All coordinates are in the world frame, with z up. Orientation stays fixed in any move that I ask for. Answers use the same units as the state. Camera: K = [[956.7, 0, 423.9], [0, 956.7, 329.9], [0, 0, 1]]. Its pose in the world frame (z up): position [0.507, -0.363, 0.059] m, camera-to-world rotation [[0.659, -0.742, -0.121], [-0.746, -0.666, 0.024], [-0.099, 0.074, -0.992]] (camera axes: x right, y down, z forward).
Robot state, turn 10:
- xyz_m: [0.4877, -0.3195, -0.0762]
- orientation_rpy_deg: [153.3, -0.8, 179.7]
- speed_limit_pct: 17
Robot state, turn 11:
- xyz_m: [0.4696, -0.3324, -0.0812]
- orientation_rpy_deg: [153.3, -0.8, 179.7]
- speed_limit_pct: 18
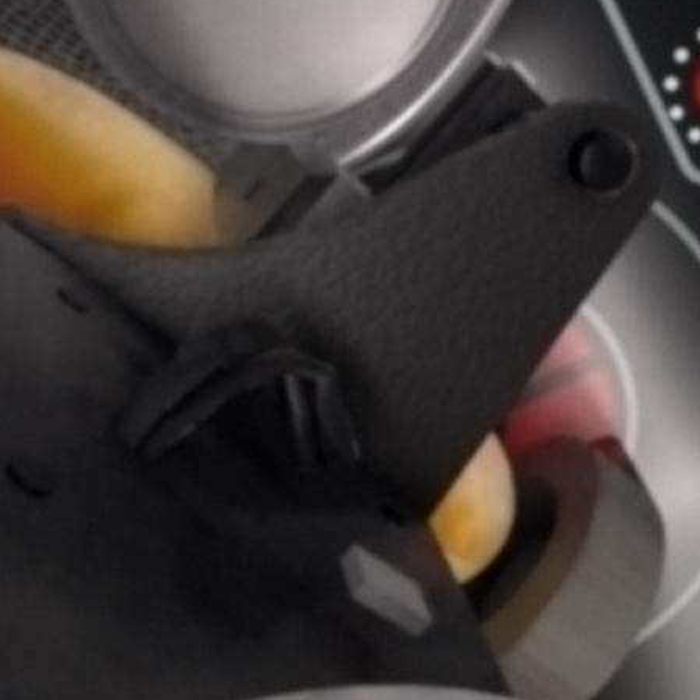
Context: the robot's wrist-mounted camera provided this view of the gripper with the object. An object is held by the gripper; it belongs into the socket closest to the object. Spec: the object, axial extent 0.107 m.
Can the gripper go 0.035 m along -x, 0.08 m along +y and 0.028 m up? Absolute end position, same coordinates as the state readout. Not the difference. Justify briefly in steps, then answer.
Now at [0.4696, -0.3324, -0.0812]
Move by [-0.0350, 0.0800, 0.0280]
x: 0.4696 - 0.0350 = 0.4346
y: -0.3324 + 0.0800 = -0.2524
z: -0.0812 + 0.0280 = -0.0532
=> [0.4346, -0.2524, -0.0532]
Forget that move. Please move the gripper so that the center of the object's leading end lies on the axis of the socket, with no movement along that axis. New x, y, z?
[0.4692, -0.3324, -0.0812]
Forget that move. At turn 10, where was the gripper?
[0.4877, -0.3195, -0.0762]
